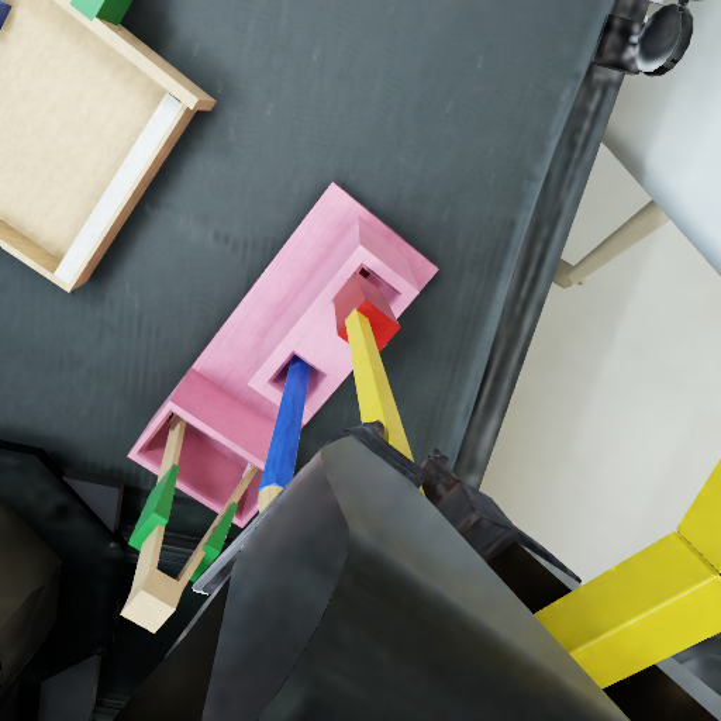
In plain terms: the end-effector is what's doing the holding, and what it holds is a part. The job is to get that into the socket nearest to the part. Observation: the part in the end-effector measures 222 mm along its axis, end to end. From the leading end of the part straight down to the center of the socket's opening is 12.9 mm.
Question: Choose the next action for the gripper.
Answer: Tilt the part's rear end 3 degrees left and 4 degrees away from the camera, pivoting on its leading end. Shift the part 3.3 mm right and 4.9 mm away from the camera. Then slide it straight in.
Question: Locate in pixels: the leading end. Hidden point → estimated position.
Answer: [358, 295]
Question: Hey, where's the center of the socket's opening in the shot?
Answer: [365, 298]
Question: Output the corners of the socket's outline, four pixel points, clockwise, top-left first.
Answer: [362, 263], [400, 294], [369, 331], [331, 301]
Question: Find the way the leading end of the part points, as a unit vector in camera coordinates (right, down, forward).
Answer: [-0.06, -0.29, 0.95]
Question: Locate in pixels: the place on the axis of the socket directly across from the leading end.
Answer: [366, 306]
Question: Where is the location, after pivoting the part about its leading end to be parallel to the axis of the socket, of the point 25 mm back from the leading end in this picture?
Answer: [358, 313]
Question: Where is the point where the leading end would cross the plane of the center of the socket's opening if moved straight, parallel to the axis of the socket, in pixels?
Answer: [357, 287]
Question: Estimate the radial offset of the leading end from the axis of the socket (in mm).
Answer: 5.9
